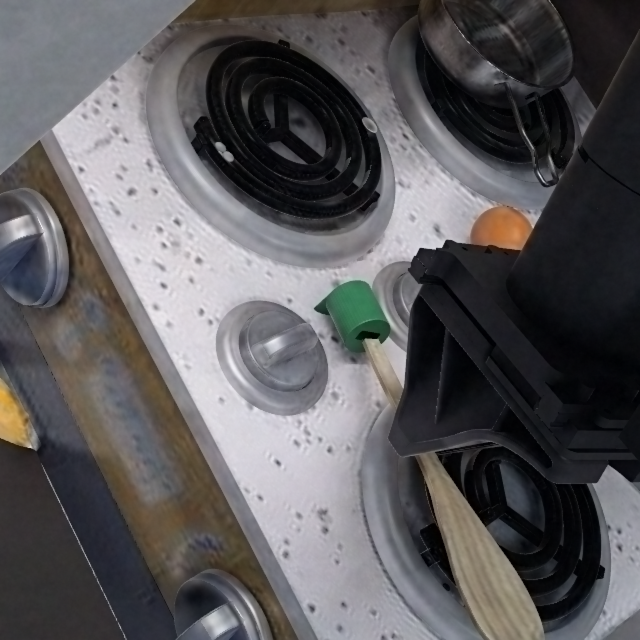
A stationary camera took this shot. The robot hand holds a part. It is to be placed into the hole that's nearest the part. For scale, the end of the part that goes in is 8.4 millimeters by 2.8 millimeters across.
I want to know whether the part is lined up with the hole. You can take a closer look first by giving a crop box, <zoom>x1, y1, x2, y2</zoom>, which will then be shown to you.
<zoom>320, 310, 420, 410</zoom>
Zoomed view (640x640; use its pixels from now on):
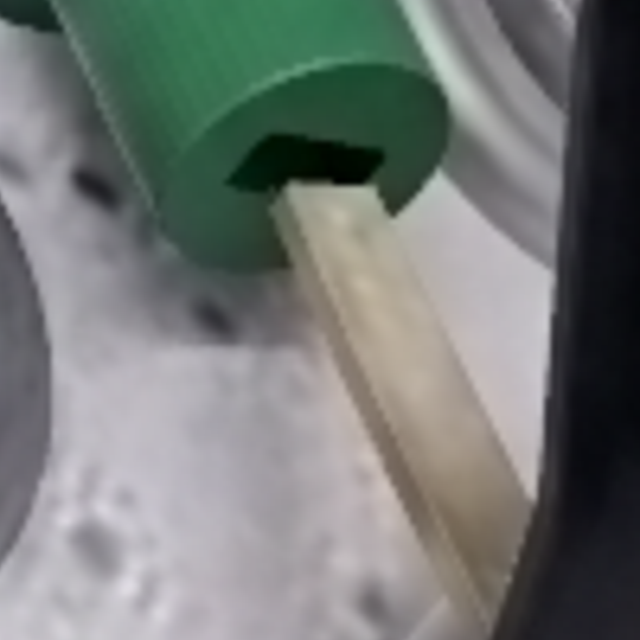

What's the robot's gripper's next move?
Roll the part 8° clockwise, as seen from its tail end. Then guide it straight in.

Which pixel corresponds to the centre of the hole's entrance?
(307, 169)

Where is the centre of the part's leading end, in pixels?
(323, 198)

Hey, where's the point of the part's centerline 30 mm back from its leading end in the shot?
(486, 534)

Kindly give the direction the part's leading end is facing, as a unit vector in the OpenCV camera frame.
[-0.33, -0.73, 0.60]

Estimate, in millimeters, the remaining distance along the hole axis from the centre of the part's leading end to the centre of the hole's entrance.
3 mm

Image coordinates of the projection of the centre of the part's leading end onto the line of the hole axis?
(322, 200)

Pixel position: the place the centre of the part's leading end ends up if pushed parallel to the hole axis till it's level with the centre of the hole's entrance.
(308, 166)
